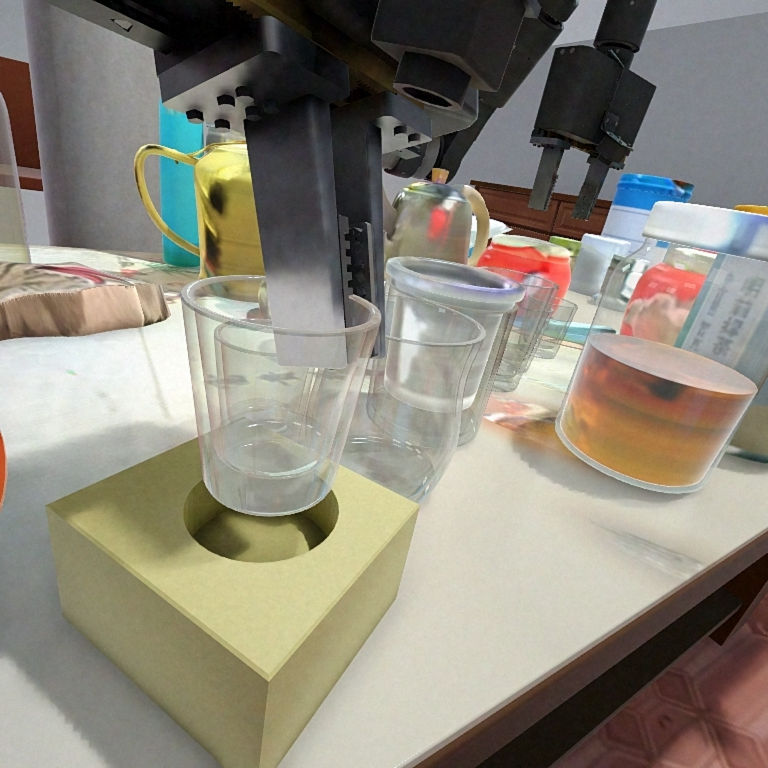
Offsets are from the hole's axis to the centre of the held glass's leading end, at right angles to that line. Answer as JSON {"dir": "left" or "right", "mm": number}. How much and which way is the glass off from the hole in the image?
{"dir": "right", "mm": 1.1}
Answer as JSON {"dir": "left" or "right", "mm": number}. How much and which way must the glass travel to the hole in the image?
{"dir": "left", "mm": 1.1}
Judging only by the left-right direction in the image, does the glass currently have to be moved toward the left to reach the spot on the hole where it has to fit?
Yes
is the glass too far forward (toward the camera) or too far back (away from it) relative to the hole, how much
too far back, 9.0 mm
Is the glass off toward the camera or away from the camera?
away from the camera
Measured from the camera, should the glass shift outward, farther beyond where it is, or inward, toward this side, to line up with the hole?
Inward
